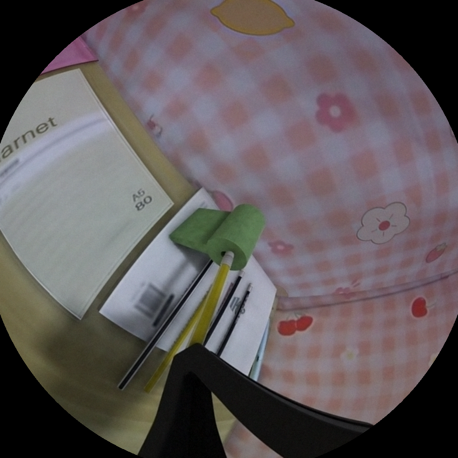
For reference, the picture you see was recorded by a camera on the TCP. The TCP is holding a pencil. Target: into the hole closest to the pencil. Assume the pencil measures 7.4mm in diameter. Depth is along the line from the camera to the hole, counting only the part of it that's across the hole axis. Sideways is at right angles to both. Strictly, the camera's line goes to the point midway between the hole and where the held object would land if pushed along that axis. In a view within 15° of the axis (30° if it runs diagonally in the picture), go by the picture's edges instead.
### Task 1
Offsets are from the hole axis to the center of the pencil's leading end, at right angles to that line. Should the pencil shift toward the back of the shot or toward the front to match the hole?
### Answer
Toward the back

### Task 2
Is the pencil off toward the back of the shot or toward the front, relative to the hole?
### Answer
Toward the front

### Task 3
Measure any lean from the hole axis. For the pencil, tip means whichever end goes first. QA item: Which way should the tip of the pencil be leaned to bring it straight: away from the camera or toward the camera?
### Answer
The tip should be leaned 11° toward the camera.

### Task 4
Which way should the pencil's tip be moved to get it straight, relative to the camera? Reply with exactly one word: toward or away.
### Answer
toward

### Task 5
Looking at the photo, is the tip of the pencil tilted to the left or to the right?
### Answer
To the left.

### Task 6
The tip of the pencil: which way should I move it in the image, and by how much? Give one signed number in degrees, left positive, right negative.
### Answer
-7°
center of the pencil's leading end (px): [229, 253]
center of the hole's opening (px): [225, 255]
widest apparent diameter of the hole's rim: 11 px
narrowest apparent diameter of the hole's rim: 7 px
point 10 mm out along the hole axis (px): [219, 264]
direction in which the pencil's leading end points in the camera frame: [0.23, -0.50, 0.83]
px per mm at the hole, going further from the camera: 0.8
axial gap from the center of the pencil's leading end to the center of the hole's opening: 1.2 mm
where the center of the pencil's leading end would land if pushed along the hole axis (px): [230, 252]
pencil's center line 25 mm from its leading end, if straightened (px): [214, 278]
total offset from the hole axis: 6.2 mm
